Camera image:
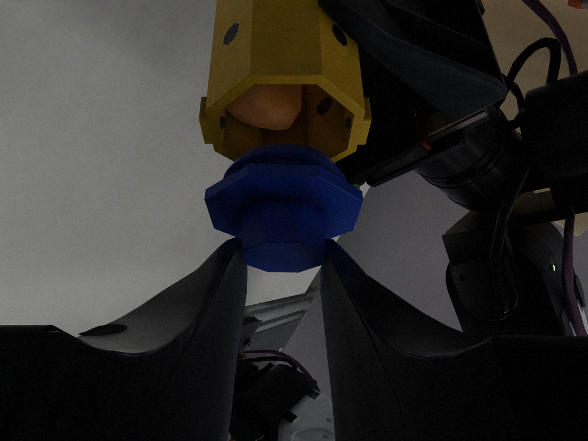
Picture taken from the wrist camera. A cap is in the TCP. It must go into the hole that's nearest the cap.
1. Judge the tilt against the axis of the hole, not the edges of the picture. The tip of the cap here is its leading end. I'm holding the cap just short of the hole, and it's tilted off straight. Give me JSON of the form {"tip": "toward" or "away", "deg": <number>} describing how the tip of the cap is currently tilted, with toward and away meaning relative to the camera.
{"tip": "toward", "deg": 2}

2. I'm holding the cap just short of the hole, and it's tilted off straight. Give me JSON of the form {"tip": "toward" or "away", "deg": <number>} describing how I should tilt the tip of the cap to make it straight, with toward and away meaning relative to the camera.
{"tip": "away", "deg": 2}

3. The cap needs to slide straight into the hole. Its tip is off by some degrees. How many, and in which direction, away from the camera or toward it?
2 degrees, toward the camera.

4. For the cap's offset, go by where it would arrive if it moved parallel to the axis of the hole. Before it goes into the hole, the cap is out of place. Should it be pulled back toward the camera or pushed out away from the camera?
Pulled back

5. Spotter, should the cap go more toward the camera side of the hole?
Yes
